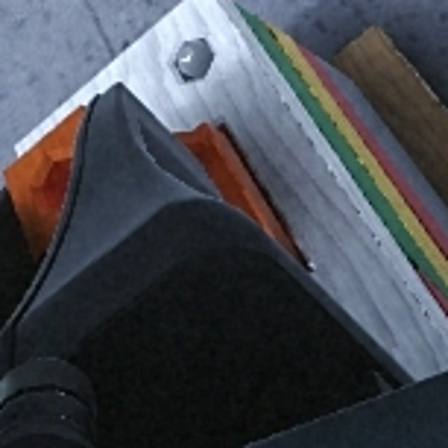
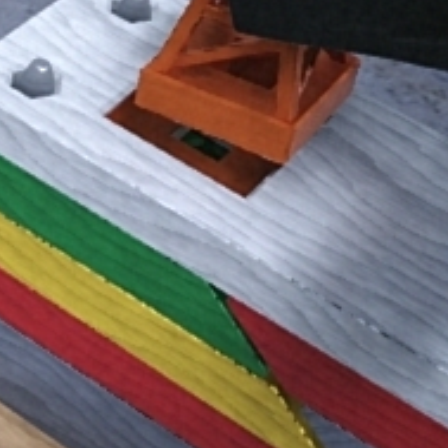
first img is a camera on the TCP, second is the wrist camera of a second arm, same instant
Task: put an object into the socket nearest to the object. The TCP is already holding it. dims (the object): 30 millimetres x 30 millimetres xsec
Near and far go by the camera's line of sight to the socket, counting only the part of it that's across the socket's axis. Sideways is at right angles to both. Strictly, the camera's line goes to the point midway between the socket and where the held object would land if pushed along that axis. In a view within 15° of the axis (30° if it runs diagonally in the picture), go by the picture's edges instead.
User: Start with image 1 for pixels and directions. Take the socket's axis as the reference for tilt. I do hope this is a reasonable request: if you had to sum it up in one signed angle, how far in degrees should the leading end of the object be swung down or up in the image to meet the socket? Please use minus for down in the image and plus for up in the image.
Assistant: +7°

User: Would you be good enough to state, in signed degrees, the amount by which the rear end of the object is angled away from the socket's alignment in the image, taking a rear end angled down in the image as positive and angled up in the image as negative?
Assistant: -7°

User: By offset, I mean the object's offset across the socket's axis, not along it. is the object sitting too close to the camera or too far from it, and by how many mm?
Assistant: too close to the camera, 4 mm

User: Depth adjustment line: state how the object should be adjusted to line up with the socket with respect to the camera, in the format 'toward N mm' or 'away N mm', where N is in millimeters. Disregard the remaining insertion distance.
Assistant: away 4 mm

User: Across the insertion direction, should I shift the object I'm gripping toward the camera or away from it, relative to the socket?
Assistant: I should shift it away from the camera.

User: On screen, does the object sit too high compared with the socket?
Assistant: No

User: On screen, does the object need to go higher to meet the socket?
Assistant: Yes

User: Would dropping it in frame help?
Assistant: No

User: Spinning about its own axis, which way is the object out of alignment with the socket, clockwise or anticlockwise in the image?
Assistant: It's out anticlockwise.

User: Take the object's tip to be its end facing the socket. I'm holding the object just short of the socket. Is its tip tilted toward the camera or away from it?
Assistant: Toward the camera.
